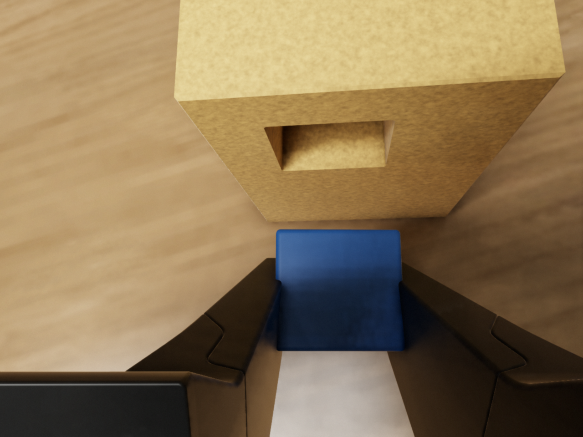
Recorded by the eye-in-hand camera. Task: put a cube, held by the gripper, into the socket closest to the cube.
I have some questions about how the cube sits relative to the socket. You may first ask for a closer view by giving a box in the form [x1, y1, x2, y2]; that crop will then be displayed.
[210, 70, 520, 380]
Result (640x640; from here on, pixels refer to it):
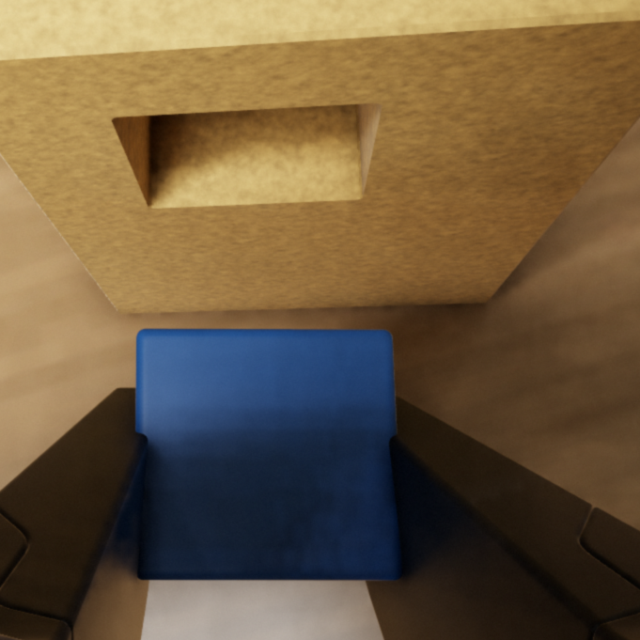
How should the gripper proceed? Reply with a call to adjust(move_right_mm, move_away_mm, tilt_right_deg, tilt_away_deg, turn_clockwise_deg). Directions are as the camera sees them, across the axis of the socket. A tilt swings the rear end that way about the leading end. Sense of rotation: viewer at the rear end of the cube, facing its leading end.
adjust(0.2, -6.1, 0, -2, -8)
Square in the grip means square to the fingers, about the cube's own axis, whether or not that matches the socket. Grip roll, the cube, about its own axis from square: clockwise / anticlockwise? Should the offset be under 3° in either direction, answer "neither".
neither
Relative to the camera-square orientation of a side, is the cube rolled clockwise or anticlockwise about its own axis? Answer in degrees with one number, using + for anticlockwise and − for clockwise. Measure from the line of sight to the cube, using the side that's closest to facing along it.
-5.6
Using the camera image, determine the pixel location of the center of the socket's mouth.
(249, 162)
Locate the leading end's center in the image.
(252, 348)
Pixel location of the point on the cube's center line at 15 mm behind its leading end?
(254, 484)
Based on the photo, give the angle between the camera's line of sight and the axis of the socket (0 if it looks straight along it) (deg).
67.7
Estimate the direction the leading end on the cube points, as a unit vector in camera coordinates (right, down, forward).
[0.00, -0.98, 0.20]
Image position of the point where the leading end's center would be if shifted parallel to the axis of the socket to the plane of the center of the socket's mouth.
(248, 183)
